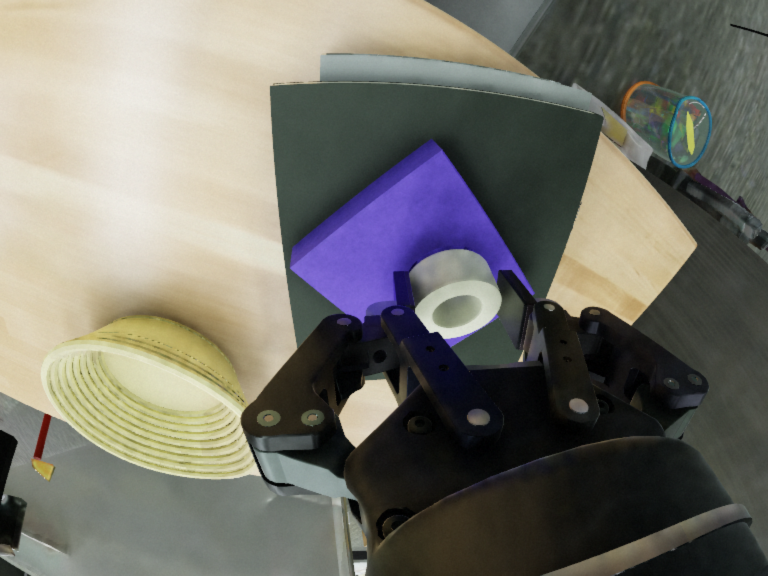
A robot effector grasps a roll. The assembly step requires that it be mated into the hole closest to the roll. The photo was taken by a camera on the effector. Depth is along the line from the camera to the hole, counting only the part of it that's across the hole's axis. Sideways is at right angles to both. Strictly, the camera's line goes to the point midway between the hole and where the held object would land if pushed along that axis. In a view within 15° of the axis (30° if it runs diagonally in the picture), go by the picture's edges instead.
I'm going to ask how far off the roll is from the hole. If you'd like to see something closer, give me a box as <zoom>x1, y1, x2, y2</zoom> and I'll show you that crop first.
<zoom>330, 200, 490, 360</zoom>
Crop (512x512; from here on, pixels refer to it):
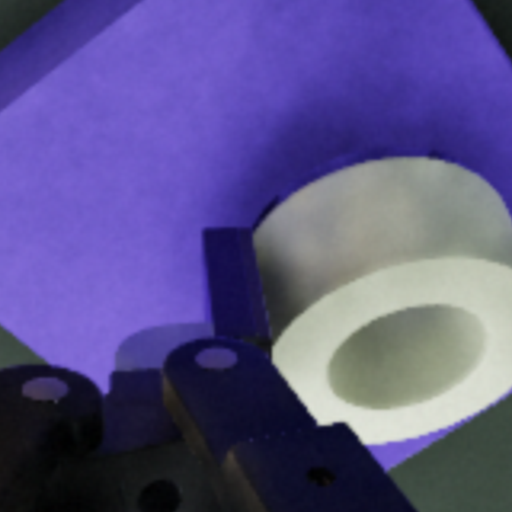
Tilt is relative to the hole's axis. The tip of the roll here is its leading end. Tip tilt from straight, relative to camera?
9° toward the camera.
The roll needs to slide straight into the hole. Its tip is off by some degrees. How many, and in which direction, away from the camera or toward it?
9 degrees, toward the camera.
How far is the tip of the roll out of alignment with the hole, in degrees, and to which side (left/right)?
4 degrees, right
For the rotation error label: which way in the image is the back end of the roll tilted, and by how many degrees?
Left, 4°
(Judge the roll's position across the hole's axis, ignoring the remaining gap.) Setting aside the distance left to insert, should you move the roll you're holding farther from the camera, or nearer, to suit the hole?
Farther
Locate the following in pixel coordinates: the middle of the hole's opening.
(374, 265)
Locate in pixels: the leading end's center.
(375, 259)
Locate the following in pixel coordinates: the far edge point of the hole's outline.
(413, 354)
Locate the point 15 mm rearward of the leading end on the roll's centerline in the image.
(400, 334)
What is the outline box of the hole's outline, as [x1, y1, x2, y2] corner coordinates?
[237, 145, 505, 368]
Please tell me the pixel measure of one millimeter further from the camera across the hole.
4.6
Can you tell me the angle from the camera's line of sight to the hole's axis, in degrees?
42
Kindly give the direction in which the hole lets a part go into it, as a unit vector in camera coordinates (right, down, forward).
[-0.13, -0.62, 0.78]
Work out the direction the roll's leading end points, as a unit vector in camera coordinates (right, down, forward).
[-0.14, -0.74, 0.65]
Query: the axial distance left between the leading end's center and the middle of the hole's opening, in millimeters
8.1
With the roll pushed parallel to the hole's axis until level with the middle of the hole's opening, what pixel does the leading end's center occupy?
(361, 228)
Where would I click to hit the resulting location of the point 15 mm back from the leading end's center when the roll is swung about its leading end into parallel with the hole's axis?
(402, 321)
